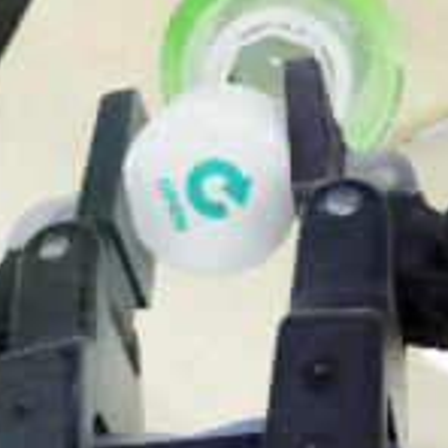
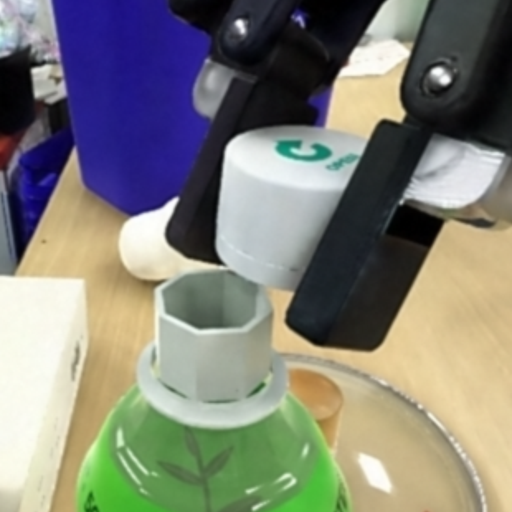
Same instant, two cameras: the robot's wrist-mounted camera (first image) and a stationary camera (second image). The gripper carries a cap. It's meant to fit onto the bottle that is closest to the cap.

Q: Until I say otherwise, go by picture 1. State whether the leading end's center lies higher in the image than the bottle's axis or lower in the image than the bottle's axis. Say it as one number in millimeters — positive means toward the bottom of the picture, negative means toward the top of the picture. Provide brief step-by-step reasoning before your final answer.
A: Leading end at (223, 162), bottle at (273, 89)
Gap along the axis ≈ 12.1 mm
Pushed straight on, it lands at (229, 152)
Its miss has a component of 64.0 px toward the bottom of the picture
Scale that way ≈ 5.02 px/mm
Offset = 64.0 / 5.02 = 12.7 mm
Final answer: +12.7
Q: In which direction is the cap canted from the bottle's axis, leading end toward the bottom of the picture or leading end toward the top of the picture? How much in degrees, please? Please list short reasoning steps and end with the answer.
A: Leading end at (223, 162)
20 mm back along its center line: (209, 189)
If it were straight, that would be at (212, 182)
The difference has a component of 6.5 px toward the bottom of the picture
At about 6.12 px/mm, that's 6.5 / 6.12 = 1.1 mm
Its rear end leans asin(1.1 / 20) = 3° that way, so its leading end points toward the top of the picture
Final answer: 3° up
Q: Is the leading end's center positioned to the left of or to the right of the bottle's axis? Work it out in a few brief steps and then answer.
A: Leading end at (223, 162), bottle at (273, 89)
Gap along the axis ≈ 12.1 mm
Pushed straight on, it lands at (229, 152)
Its miss has a component of 43.5 px left
Scale that way ≈ 5.06 px/mm
Offset = 43.5 / 5.06 = 8.6 mm
Final answer: Left
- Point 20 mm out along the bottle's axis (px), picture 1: (269, 98)
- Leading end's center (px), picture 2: (294, 251)
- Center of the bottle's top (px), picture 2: (212, 298)
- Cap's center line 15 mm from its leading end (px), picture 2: (304, 180)
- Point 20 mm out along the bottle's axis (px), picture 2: (213, 211)
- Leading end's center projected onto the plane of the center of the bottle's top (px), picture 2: (290, 304)
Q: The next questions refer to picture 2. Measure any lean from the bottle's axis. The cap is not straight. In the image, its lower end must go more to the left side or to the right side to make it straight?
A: right
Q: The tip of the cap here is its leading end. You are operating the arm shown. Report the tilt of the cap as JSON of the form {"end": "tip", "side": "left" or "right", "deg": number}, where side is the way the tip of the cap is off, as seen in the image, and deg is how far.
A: {"end": "tip", "side": "left", "deg": 3}
